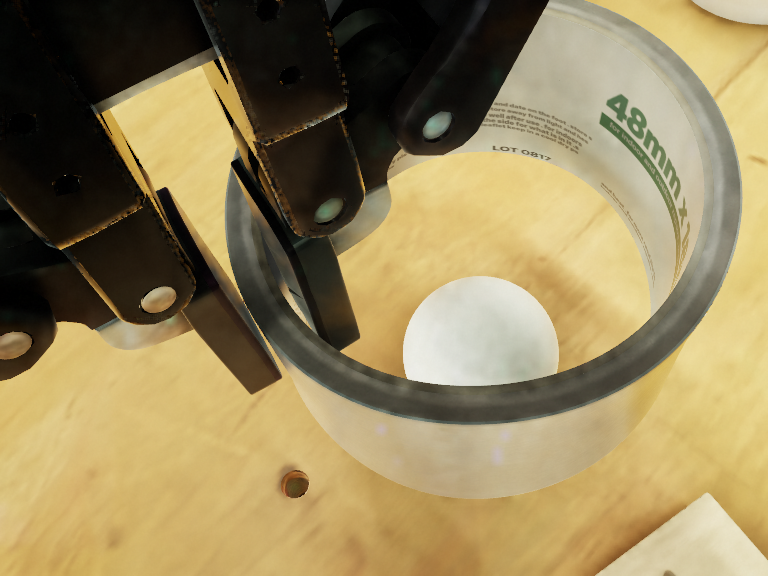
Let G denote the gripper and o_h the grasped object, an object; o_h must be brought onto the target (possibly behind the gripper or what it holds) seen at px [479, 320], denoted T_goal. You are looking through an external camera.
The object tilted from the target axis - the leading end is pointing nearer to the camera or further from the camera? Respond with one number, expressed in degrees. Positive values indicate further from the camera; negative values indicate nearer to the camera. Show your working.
Leading end at x=480, y=296
30 mm back along its center line: x=481, y=229
If it were straight, that would be at x=480, y=225
The difference has a component of 4.0 px nearer to the camera
At about 4.34 px/mm, that's 4.0 / 4.34 = 0.9 mm
Its tail end leans asin(0.9 / 30) = 2° that way, so its leading end points further from the camera
So: 2
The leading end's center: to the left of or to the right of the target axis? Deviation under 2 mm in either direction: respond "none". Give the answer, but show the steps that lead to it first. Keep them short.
Leading end at x=480, y=296, target at x=479, y=320
Gap along the axis ≈ 11.3 mm
Pushed straight on, it lands at x=480, y=318
Its miss has a component of 0.3 px to the right
Scale that way ≈ 4.23 px/mm
Offset = 0.3 / 4.23 = 0.1 mm
So: none
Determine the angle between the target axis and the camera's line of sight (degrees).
26
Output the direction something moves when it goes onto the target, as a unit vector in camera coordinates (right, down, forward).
[0.10, 0.48, 0.87]
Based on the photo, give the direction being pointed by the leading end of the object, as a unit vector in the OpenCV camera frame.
[0.09, 0.45, 0.89]
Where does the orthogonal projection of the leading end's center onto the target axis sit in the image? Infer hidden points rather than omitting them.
x=479, y=297
